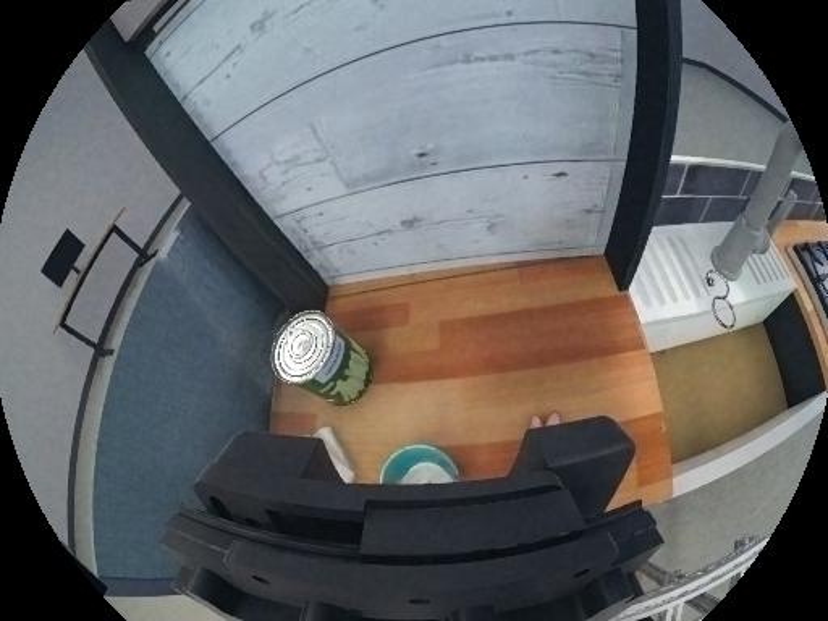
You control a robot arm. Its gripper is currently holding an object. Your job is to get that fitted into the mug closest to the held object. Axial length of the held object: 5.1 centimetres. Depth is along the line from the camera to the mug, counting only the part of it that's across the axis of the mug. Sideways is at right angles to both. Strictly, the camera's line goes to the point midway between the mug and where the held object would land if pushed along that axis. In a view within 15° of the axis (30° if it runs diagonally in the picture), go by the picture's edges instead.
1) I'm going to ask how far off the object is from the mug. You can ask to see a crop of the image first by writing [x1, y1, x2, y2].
[310, 390, 510, 590]
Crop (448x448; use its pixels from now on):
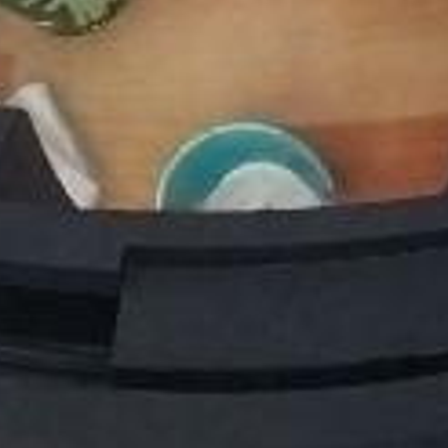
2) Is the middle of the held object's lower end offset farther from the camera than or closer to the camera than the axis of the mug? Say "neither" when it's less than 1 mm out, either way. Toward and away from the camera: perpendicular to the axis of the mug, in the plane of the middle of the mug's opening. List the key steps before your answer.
Leading end at (261, 207), mug at (242, 211)
Gap along the axis ≈ 5.6 mm
Pushed straight in, it lands at (266, 206)
Its miss has a component of 24.2 px closer to the camera
Scale that way ≈ 3.12 px/mm
Offset = 24.2 / 3.12 = 7.8 mm
So: closer
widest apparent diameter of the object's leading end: 98 px
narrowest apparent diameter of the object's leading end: 91 px
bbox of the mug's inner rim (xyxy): [160, 127, 330, 293]
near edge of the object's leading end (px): (309, 197)
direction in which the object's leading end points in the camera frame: [0.04, 0.46, 0.89]
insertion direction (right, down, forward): [0.30, 0.50, 0.82]
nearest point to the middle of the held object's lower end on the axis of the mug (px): (237, 212)
